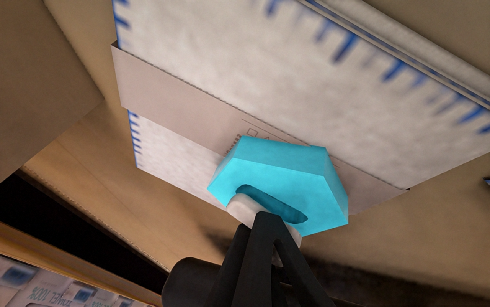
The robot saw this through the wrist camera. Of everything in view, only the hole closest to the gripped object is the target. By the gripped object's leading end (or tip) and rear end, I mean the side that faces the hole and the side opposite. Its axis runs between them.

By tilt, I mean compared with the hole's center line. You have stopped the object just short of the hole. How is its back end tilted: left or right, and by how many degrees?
Left, 6°
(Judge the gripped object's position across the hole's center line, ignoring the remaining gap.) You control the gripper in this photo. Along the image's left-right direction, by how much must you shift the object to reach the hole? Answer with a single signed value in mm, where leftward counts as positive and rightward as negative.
-1.4 mm
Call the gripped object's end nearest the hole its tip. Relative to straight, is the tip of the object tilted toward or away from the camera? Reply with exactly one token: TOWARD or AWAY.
AWAY
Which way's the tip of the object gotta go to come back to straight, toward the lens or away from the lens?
Toward
